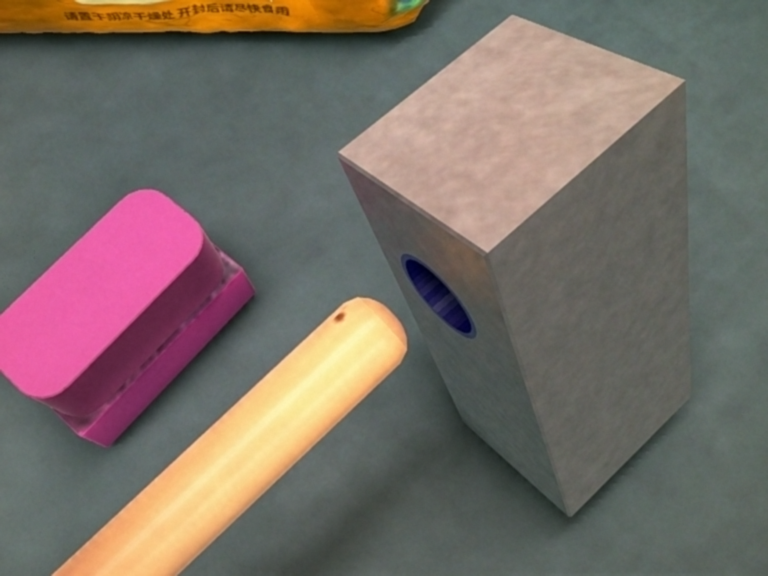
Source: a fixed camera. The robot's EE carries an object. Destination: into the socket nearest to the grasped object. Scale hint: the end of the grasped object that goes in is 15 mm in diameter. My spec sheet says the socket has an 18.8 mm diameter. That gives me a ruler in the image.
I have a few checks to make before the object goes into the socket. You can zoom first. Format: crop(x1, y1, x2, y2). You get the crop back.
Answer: crop(110, 170, 500, 560)
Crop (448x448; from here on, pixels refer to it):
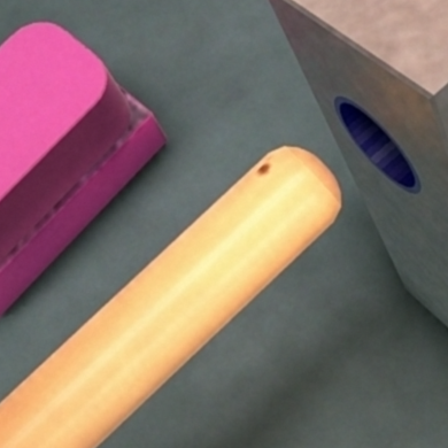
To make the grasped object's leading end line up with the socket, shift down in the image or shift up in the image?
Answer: down
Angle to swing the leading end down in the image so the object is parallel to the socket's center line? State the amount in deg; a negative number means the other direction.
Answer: 2
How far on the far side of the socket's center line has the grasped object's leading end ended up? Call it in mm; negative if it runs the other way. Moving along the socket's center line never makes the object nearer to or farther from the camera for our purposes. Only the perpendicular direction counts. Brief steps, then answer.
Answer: Leading end at (324, 165), socket at (376, 145)
Gap along the axis ≈ 10.9 mm
Pushed straight in, it lands at (374, 122)
Its miss has a component of 13.4 px closer to the camera
Scale that way ≈ 1.58 px/mm
Offset = 13.4 / 1.58 = 8.5 mm
Answer: -8.5
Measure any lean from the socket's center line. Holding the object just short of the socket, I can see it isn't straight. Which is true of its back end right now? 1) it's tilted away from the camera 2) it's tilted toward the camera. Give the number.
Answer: 1
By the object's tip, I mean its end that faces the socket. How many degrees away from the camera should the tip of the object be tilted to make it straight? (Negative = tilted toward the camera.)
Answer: 7°
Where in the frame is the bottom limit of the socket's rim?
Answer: (413, 187)
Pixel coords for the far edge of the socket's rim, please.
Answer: (366, 153)
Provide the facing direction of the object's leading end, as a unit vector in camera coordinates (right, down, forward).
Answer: [0.73, -0.68, 0.09]
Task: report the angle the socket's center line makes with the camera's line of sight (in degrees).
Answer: 75
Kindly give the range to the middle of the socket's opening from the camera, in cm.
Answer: 15.4 cm
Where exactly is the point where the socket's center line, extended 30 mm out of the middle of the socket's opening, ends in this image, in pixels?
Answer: (243, 262)
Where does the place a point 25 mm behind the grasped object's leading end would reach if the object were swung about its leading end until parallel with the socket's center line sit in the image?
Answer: (203, 270)
